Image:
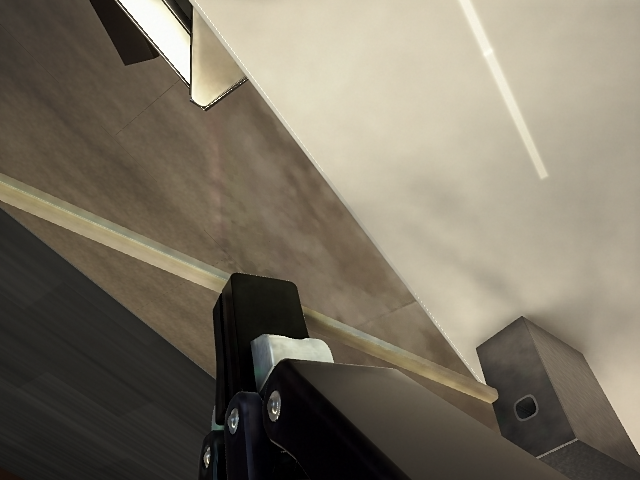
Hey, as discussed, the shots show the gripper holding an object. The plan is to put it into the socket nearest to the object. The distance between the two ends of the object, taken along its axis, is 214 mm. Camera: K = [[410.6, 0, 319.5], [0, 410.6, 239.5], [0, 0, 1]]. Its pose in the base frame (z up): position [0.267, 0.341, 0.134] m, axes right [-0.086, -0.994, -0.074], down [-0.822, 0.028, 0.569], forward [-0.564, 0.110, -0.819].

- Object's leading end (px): (492, 396)
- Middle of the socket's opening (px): (525, 408)
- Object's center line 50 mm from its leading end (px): (376, 346)
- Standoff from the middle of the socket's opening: 16.5 mm
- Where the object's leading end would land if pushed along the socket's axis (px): (524, 413)
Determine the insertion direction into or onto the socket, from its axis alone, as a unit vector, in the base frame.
[-0.62, -0.78, 0.00]
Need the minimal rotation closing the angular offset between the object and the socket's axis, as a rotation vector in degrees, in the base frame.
[-1, 0, -5]
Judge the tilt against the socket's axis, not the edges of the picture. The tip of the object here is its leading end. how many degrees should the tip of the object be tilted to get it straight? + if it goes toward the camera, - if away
-3°
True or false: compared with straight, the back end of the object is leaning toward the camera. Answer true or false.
false
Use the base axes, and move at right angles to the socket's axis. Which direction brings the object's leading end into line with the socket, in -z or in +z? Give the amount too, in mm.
-z, 1.5 mm
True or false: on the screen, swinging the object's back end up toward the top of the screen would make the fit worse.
False
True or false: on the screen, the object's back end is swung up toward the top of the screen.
False
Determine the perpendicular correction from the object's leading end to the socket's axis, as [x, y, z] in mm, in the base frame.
[1.0, -0.8, -1.5]
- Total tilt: 5°
